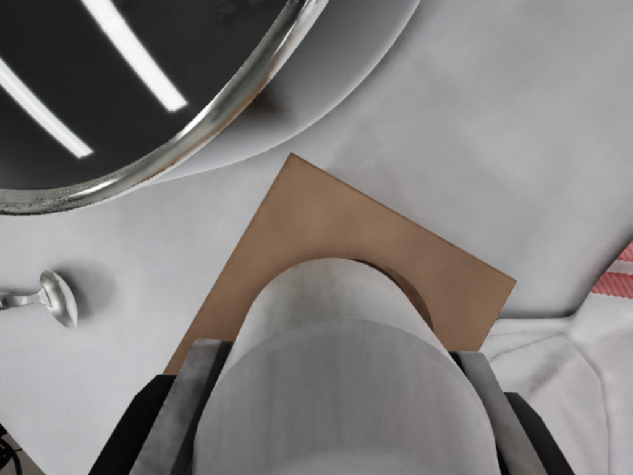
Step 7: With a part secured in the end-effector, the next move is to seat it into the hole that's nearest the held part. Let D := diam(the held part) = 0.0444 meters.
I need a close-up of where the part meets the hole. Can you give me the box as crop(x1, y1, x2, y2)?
crop(150, 105, 520, 475)
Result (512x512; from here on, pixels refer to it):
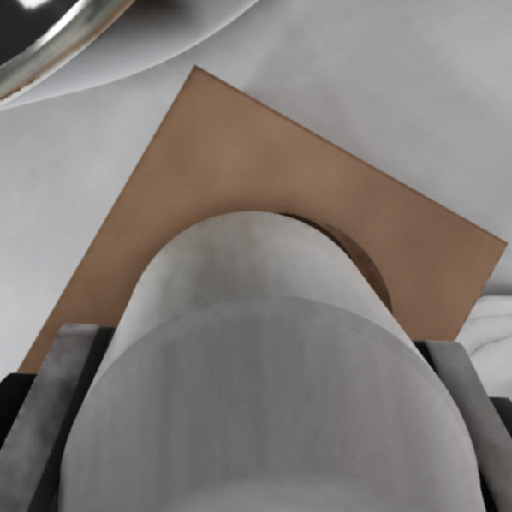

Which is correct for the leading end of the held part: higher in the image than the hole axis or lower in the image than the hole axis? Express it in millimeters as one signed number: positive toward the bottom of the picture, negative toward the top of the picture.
-1.8

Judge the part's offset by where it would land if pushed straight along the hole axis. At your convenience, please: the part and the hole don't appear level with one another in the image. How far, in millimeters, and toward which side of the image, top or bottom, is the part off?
Toward the top, 1.8 mm

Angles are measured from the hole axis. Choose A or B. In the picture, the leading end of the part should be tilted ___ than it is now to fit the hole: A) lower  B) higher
A

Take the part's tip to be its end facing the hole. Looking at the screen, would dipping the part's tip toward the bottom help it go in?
Yes
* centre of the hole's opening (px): (280, 326)
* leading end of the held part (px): (251, 334)
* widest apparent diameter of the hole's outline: 229 px
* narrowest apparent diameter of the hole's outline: 225 px
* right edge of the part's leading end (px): (375, 334)
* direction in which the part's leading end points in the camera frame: [0.00, -0.05, 1.00]
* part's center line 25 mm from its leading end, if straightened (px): (258, 375)
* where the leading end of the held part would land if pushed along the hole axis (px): (247, 317)
